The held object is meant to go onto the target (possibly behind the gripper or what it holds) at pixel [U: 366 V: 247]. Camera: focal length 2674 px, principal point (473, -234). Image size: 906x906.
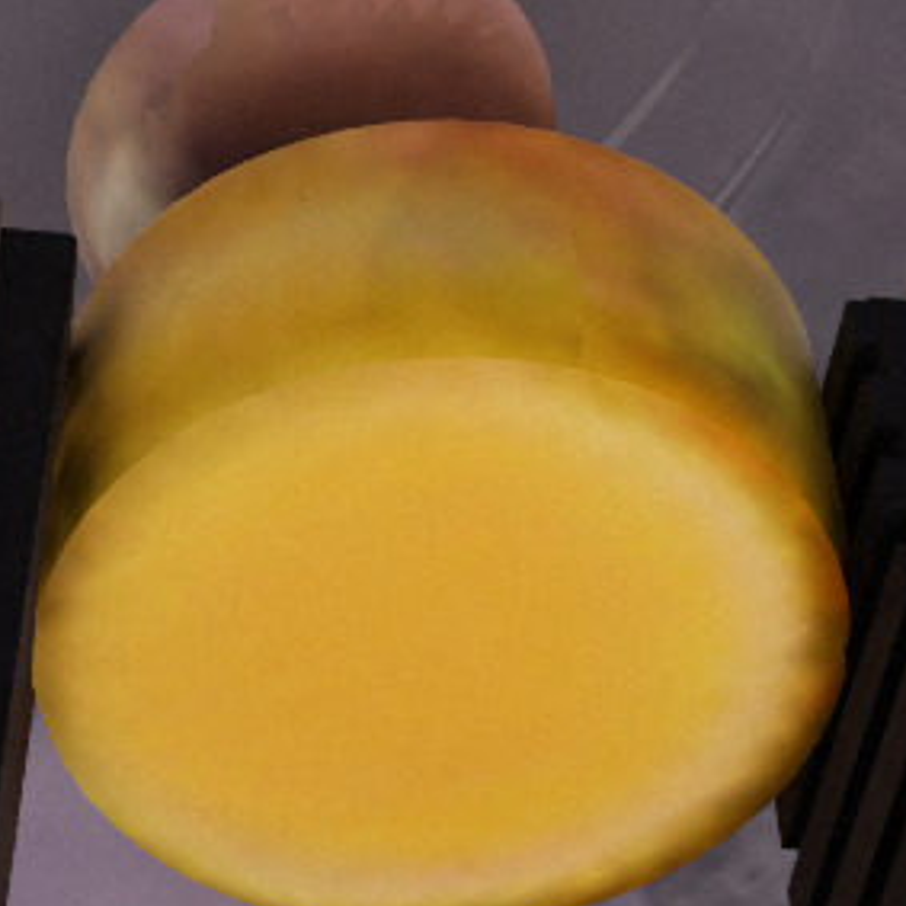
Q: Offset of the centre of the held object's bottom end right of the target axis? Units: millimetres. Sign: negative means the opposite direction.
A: -0.5
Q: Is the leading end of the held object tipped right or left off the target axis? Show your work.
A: Leading end at (434, 408)
10 mm back along its center line: (435, 582)
If it were straight, that would be at (514, 570)
The difference has a component of 76.7 px left
At about 25.63 px/mm, that's 76.7 / 25.63 = 3.0 mm
Its rear end leans asin(3.0 / 10) = 17° that way, so its leading end points right
=> right
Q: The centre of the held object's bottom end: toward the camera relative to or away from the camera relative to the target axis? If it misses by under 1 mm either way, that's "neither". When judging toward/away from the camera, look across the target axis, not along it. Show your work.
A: Leading end at (434, 408), target at (366, 247)
Gap along the axis ≈ 11.9 mm
Pushed straight on, it lands at (352, 243)
Its miss has a component of 10.3 px toward the camera
Scale that way ≈ 16.47 px/mm
Offset = 10.3 / 16.47 = 0.6 mm
=> neither
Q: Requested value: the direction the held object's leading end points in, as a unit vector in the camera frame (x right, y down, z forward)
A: [-0.02, -0.48, 0.88]
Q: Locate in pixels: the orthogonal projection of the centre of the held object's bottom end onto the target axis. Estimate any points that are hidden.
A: (449, 412)
